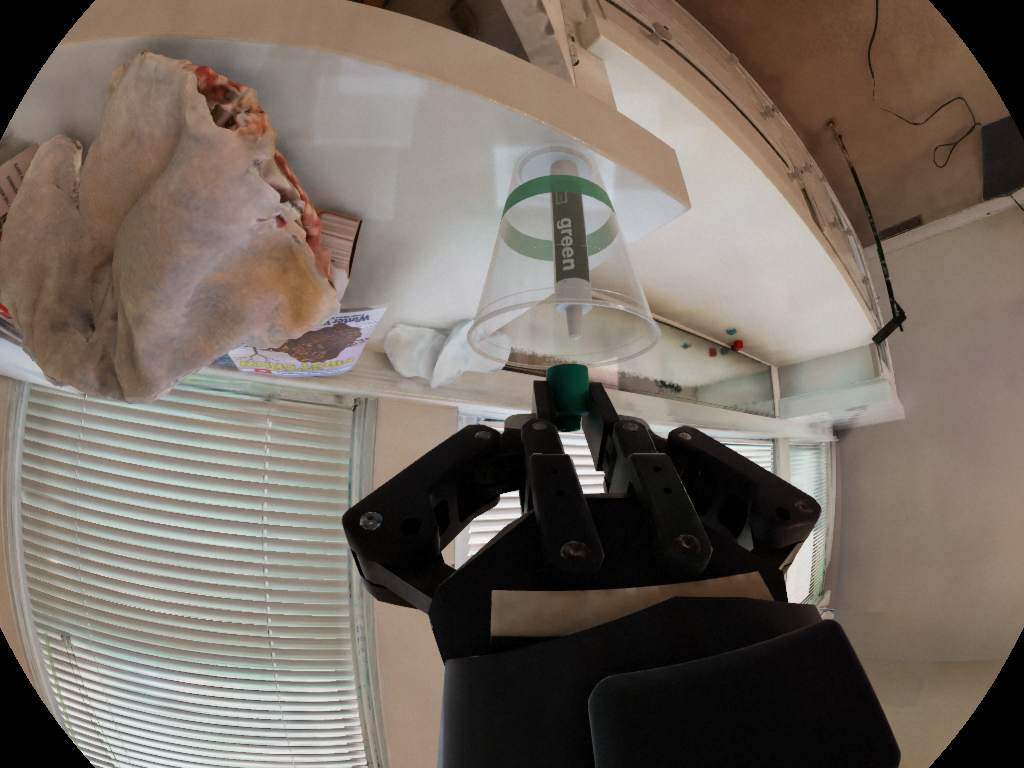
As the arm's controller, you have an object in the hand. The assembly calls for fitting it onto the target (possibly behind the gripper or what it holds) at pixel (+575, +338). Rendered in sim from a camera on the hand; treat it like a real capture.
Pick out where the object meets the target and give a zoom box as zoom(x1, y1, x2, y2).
zoom(500, 310, 650, 460)
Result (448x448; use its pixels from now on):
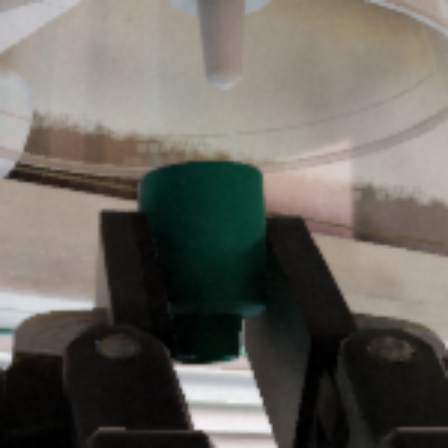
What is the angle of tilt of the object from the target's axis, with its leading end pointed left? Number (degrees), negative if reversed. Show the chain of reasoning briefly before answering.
Leading end at [200, 175]
20 mm back along its center line: [202, 310]
If it were straight, that would be at [202, 310]
The difference has a component of 0.2 px left
At about 6.99 px/mm, that's 0.2 / 6.99 = 0.0 mm
Its back end leans asin(0.0 / 20) = 0° that way
Final answer: 0
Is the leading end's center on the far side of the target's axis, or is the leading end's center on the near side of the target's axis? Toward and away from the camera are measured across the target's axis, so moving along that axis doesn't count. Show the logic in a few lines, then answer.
Leading end at [200, 175], target at [224, 86]
Gap along the axis ≈ 16.2 mm
Pushed straight on, it lands at [197, 72]
Its miss has a component of 15.0 px to the near side
Scale that way ≈ 2.28 px/mm
Offset = 15.0 / 2.28 = 6.6 mm
Final answer: Near side
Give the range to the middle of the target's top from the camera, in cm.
18.3 cm
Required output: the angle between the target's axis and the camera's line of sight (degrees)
70
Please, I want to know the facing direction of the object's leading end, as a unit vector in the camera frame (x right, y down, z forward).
[0.02, -0.97, 0.25]
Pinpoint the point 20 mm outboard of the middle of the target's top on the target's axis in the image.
[228, 210]
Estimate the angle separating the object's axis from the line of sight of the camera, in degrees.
73
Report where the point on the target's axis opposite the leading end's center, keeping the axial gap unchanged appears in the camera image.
[227, 186]
